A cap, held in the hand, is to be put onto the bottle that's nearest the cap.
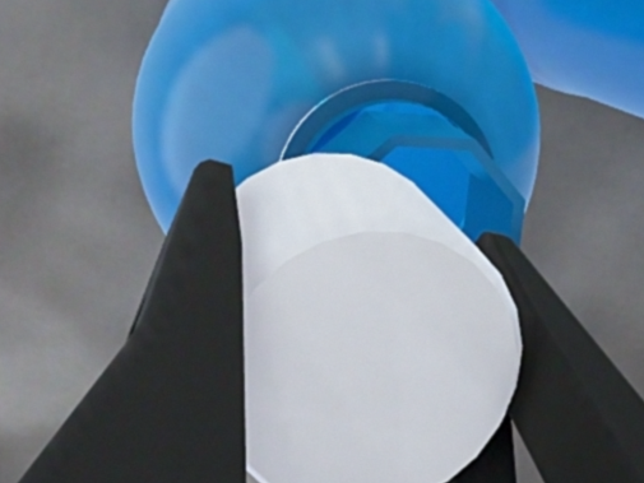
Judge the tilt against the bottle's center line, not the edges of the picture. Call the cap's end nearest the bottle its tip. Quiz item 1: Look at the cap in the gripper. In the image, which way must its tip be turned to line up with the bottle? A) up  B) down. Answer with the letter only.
B
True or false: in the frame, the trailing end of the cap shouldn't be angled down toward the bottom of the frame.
True
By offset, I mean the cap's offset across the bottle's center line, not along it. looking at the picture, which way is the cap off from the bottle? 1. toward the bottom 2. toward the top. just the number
1
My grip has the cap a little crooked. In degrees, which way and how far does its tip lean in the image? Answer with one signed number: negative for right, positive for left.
4°
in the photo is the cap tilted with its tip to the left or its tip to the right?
left
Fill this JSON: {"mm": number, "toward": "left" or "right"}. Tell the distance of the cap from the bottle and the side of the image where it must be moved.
{"mm": 13.0, "toward": "right"}
